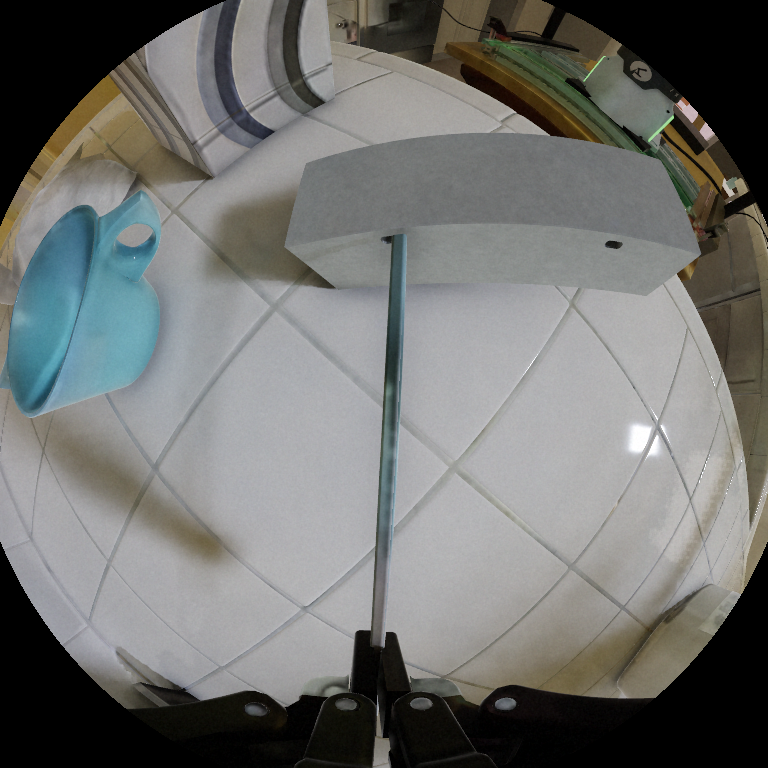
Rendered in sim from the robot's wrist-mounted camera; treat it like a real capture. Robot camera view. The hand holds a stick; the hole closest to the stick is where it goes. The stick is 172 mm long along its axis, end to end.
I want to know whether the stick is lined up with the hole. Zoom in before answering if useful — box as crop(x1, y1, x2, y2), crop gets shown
crop(350, 200, 500, 350)
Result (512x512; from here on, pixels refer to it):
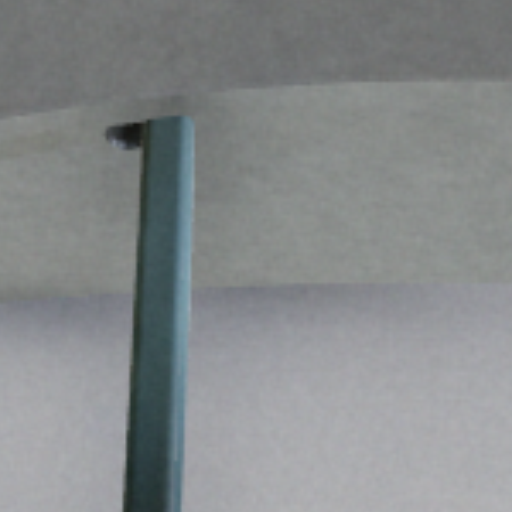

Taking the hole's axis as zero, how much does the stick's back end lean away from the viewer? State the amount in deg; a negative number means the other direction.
-3

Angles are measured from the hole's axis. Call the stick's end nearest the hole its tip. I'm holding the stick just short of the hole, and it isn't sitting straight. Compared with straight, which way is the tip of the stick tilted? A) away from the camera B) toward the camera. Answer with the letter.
A

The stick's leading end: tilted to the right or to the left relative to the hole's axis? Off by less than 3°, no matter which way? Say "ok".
ok

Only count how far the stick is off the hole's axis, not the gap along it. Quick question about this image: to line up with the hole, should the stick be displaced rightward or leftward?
It should be displaced leftward.

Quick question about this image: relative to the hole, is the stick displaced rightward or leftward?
It's displaced rightward.

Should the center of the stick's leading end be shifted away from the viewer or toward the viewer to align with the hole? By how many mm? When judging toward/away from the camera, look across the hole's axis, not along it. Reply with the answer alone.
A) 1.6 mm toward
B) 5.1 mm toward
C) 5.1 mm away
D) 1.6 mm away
C

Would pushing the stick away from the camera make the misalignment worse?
No

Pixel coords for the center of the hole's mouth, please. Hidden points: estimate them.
(139, 135)

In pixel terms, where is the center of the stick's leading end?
(168, 125)

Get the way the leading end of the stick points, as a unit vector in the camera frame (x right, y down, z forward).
[0.05, -0.99, 0.12]

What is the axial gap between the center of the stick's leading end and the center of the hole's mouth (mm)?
2.0 mm

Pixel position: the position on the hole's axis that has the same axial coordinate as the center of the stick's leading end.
(137, 153)

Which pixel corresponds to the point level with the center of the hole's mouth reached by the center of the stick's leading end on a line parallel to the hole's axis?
(169, 107)

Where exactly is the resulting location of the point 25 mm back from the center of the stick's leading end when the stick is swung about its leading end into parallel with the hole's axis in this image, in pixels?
(155, 394)

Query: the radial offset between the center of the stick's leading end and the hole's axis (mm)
5.7 mm
